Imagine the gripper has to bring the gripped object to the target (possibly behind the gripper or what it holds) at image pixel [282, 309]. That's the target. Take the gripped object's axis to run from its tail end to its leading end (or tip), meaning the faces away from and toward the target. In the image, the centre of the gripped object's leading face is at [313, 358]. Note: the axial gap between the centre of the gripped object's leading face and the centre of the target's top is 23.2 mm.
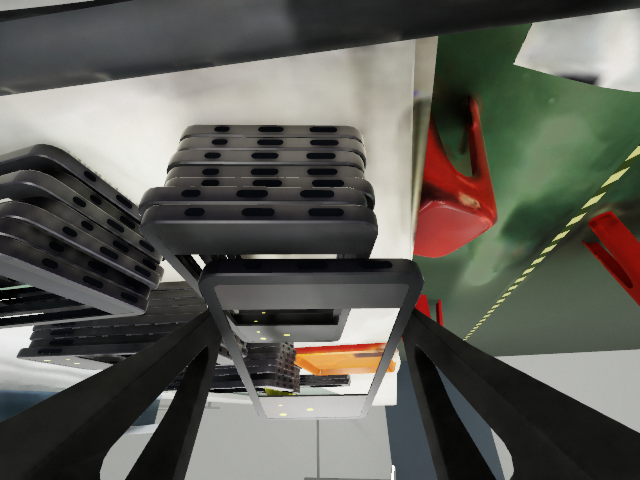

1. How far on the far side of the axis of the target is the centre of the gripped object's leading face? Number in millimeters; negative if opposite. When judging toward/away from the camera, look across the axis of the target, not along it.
11.0
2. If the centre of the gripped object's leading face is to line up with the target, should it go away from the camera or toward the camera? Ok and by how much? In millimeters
Toward, 11.0 mm
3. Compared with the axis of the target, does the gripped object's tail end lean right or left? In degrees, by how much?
Left, 1 degree
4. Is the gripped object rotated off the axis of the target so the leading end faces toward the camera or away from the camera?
Away
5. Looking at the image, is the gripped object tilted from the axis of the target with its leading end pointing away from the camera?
Yes
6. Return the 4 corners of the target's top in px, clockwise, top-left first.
[125, 221], [385, 221], [340, 342], [243, 343]
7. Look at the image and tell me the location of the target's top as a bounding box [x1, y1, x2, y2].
[125, 221, 385, 343]
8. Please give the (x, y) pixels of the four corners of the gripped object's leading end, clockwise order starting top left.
[200, 255], [421, 254], [363, 405], [262, 407]
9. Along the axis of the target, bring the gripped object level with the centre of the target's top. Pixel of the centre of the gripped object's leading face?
[312, 315]
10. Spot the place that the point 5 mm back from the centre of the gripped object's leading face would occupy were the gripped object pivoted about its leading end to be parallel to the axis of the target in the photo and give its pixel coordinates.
[313, 369]
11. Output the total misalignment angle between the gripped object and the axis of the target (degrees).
14 degrees
